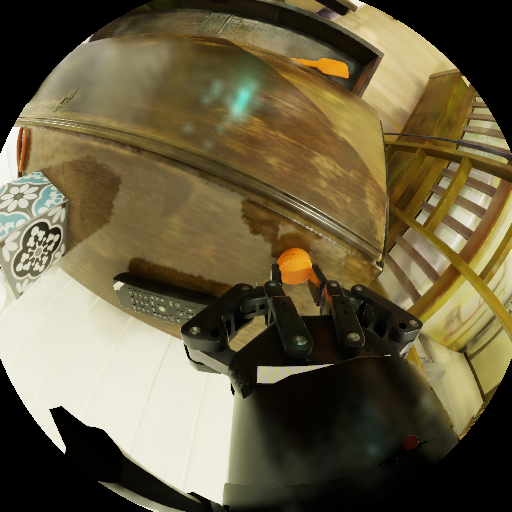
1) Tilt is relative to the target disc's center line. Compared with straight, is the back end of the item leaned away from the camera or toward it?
Away from the camera
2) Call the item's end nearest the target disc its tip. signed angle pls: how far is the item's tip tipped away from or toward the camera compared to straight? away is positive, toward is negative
-8°
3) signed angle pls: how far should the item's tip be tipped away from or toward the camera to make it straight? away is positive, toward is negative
+8°
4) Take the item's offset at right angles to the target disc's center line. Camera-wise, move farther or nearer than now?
Farther
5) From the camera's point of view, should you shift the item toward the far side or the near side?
The far side
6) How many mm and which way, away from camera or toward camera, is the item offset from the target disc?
3.7 mm toward the camera.
